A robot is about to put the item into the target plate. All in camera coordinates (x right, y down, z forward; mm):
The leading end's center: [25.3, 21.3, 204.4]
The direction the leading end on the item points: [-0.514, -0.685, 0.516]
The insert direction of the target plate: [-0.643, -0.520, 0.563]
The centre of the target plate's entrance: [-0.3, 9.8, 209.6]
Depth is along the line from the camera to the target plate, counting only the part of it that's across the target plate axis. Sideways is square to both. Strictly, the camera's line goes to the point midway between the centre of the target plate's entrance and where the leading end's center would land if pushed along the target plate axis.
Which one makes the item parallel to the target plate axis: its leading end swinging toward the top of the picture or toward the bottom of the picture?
Down
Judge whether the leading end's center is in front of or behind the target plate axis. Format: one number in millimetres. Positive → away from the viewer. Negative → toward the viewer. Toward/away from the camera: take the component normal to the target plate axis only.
+10.8
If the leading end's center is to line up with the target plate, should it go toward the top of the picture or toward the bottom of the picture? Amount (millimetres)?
Down, 7.4 mm
